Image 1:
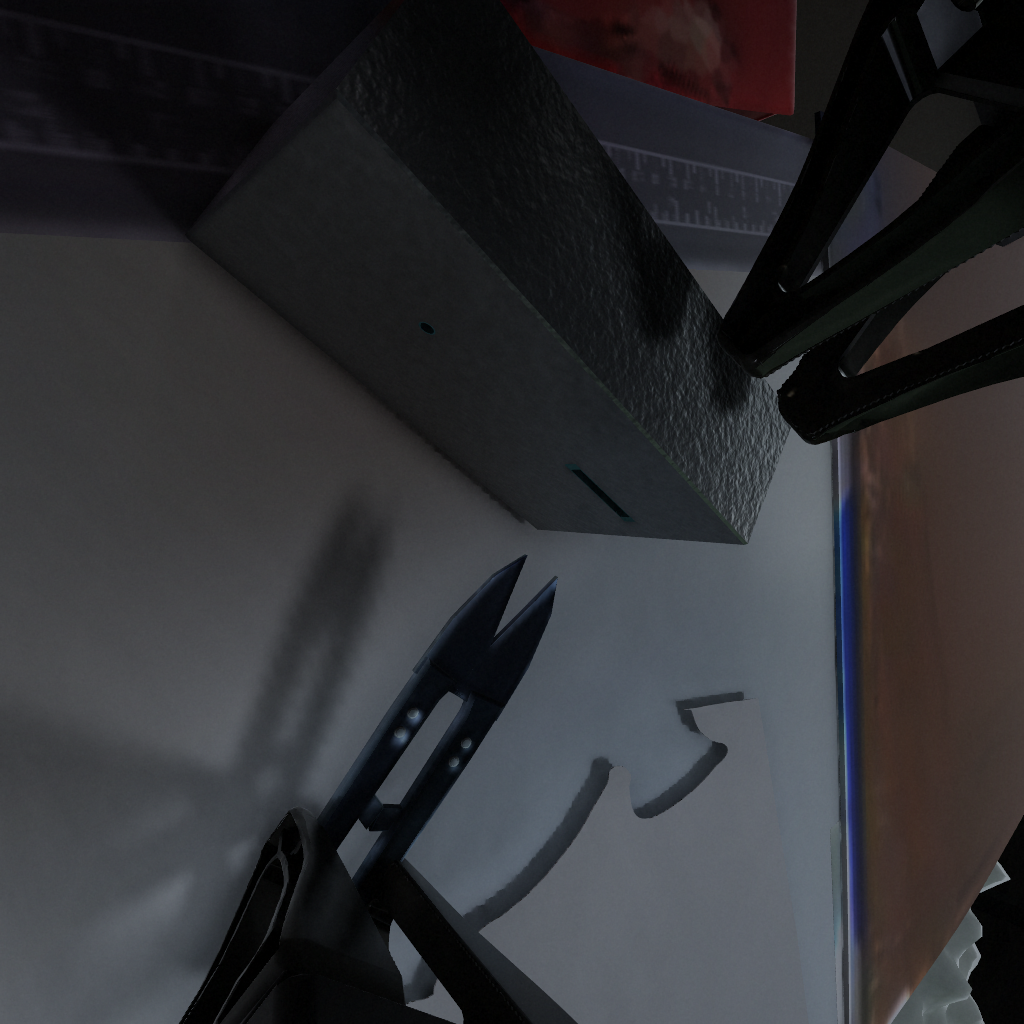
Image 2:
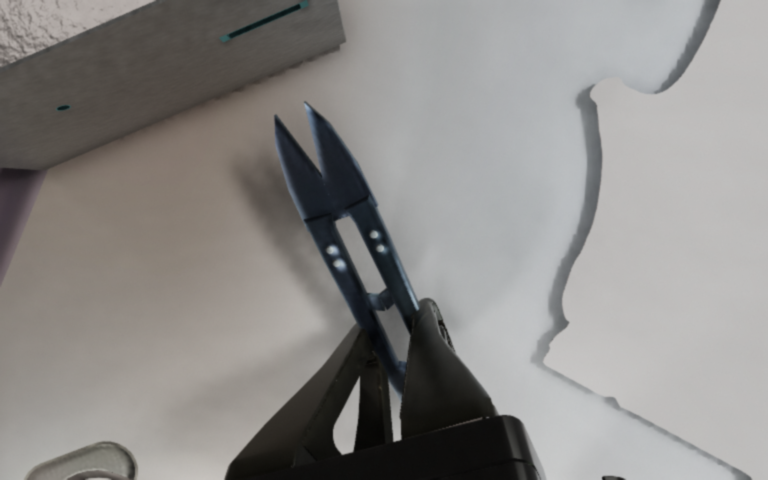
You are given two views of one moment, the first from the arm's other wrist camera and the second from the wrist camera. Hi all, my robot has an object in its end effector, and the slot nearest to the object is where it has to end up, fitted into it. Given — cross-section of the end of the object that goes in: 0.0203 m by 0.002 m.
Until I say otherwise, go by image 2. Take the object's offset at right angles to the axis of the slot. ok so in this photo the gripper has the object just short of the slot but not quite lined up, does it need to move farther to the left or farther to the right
farther to the right

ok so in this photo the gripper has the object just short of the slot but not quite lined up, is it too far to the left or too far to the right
too far to the left

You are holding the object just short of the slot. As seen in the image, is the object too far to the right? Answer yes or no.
No

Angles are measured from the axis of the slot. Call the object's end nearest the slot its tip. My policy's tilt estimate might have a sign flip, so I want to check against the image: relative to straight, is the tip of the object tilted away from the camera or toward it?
The tip is tilted toward the camera.

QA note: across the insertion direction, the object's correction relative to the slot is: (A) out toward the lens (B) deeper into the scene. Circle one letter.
A

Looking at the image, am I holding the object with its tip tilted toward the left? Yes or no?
Yes

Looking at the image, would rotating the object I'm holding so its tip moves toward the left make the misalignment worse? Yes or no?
Yes

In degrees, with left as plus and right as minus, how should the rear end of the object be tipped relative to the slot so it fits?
+3°
